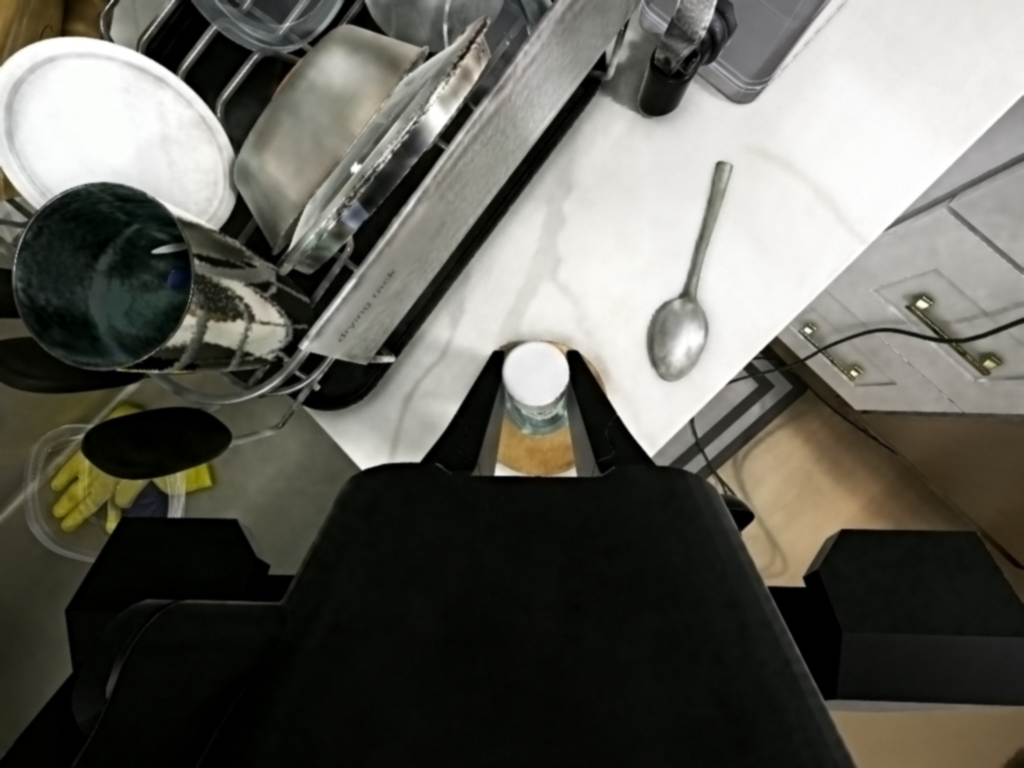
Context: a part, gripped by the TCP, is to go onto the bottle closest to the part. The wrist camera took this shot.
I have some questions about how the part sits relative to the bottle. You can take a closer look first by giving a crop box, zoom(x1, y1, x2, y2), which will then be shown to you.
zoom(480, 320, 610, 450)
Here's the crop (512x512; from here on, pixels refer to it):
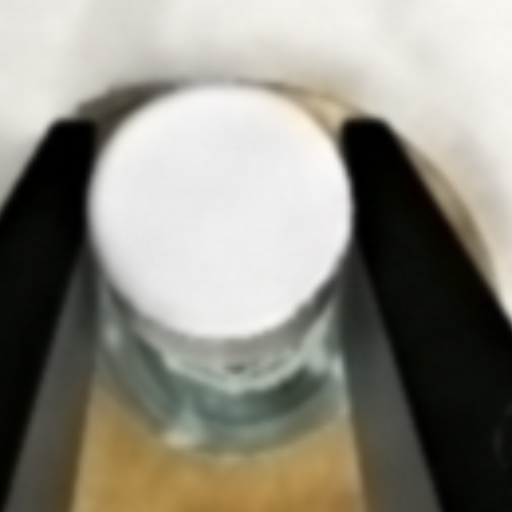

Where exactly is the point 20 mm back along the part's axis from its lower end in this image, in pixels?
(218, 209)

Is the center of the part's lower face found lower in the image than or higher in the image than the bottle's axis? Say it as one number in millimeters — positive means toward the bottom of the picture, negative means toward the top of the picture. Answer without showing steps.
-5

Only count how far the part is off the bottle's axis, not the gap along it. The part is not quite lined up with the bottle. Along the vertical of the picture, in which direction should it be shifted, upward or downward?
Downward

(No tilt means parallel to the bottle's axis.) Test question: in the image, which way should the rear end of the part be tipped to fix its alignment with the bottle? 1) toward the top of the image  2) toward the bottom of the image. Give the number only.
2

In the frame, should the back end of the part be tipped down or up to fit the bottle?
down

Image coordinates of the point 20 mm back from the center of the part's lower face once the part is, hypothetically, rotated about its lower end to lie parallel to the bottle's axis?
(217, 239)

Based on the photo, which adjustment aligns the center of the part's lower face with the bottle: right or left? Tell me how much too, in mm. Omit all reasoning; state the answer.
right, 1 mm

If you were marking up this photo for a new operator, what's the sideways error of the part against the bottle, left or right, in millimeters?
Left, 1 mm

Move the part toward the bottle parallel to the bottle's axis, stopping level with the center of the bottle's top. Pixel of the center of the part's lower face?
(221, 250)

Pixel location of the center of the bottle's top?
(232, 300)

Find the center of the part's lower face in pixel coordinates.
(221, 249)

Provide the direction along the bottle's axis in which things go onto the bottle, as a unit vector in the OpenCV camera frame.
[0.07, 0.04, 1.00]

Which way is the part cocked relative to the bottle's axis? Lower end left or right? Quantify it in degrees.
0°

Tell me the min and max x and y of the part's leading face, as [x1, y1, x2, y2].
[101, 132, 341, 368]

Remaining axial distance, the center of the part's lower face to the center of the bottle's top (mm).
Hard to tell from nearly end-on: probably 0 to 13 mm. A side view would settle it.

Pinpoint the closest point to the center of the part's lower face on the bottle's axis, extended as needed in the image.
(232, 300)
